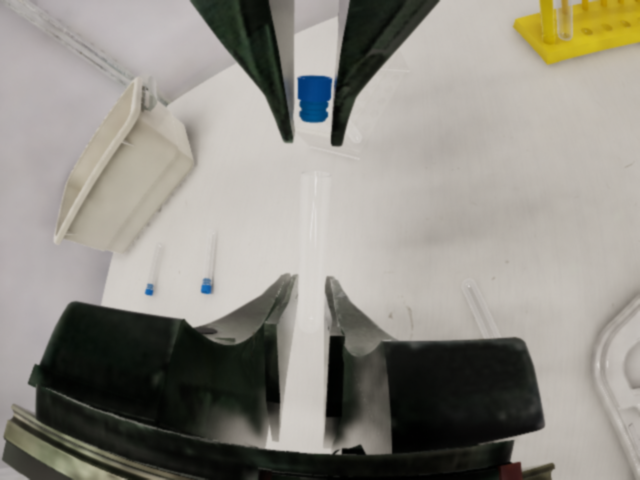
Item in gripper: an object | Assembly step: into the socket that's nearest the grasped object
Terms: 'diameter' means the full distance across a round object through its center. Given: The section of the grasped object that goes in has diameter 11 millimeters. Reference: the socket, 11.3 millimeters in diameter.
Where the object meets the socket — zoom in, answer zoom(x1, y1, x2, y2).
zoom(250, 30, 420, 200)
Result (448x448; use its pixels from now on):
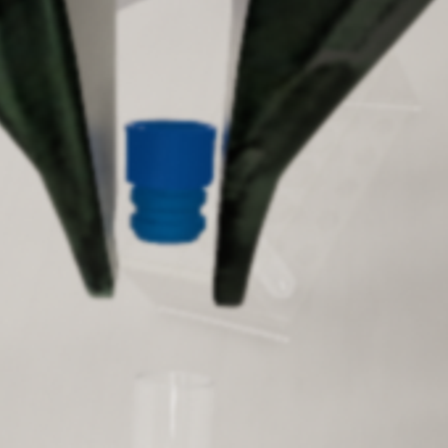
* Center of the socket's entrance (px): (174, 378)
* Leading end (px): (167, 236)
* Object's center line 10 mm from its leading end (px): (169, 170)
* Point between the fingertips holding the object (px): (171, 231)
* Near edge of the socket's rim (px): (174, 386)
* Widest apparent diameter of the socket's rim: 75 px
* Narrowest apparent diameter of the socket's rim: 13 px
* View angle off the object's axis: 75°
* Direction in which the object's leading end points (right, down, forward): [-0.04, 0.81, 0.59]
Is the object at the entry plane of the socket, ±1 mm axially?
No
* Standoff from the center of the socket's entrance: 21.3 mm
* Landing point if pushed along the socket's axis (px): (160, 377)
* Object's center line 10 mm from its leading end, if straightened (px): (170, 169)
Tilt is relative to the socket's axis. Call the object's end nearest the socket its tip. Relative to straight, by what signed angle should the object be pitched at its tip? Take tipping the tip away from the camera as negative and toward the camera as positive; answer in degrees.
+14°
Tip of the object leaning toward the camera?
No
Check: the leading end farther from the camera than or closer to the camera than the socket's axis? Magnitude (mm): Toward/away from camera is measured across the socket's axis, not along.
0.4 mm farther
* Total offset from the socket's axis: 2.1 mm
